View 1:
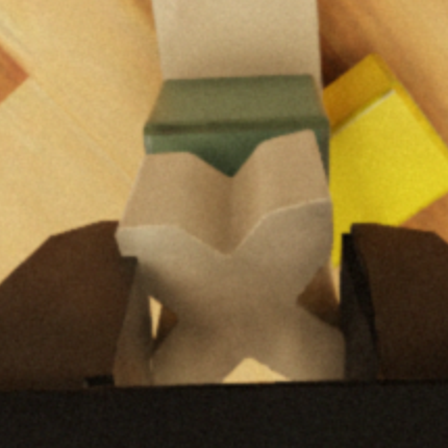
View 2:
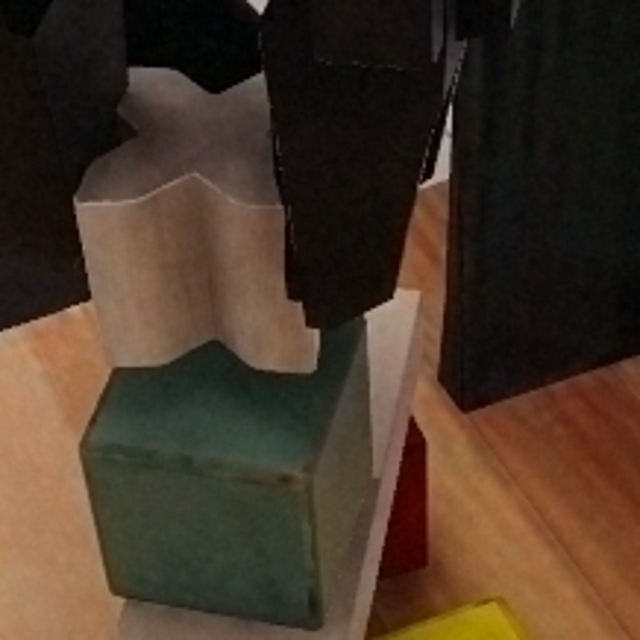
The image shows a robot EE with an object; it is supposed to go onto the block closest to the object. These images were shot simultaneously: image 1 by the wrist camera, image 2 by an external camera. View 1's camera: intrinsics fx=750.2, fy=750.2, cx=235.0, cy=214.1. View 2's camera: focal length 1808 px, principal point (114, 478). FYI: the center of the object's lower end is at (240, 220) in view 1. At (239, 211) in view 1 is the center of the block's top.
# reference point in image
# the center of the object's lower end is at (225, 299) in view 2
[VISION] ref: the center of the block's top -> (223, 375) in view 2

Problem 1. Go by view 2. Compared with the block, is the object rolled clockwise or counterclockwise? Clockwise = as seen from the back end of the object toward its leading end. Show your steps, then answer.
Across its leading end, its midline runs from (124, 296) to (328, 303)
Matched to the block, that would run from (127, 288) to (326, 311)
So it's rolled about 7° counterclockwise
=> counterclockwise
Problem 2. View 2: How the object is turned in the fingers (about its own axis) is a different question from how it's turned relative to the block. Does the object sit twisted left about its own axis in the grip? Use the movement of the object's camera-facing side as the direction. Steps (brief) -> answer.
Across its leading end, its midline runs from (124, 296) to (328, 303)
Square in the fingers, that would run from (127, 287) to (326, 312)
So it's rolled about 7° right
=> no
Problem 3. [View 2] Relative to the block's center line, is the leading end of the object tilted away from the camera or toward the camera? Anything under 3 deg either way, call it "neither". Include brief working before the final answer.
If it were straight, the object would be seen about 48° from end-on
It's seen about 48° from end-on
Its back end leans 48 - 48 = 0°
=> neither
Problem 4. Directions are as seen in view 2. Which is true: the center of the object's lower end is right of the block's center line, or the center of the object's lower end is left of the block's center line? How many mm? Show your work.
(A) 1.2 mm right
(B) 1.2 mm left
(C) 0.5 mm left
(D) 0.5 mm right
Leading end at (225, 299), block at (223, 375)
Gap along the axis ≈ 9.8 mm
Pushed straight on, it lands at (232, 359)
Its miss has a component of 10.0 px right
Scale that way ≈ 8.23 px/mm
Offset = 10.0 / 8.23 = 1.2 mm
=> A
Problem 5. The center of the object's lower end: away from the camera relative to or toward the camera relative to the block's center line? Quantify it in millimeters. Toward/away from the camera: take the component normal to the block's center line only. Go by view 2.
away, 2.8 mm
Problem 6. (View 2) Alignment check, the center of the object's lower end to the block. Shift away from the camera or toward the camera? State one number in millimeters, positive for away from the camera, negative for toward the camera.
-2.8
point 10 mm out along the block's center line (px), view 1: (239, 239)
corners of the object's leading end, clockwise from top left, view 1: (140, 153), (313, 128), (332, 282), (174, 303)
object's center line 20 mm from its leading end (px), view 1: (238, 290)
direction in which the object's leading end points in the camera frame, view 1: [0.01, -0.42, 0.91]
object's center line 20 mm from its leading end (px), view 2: (208, 164)
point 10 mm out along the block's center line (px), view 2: (216, 315)
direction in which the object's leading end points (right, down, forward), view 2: [0.13, 0.67, 0.73]
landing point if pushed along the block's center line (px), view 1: (239, 194)
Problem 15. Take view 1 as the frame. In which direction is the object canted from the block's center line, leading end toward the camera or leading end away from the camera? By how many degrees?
0 deg
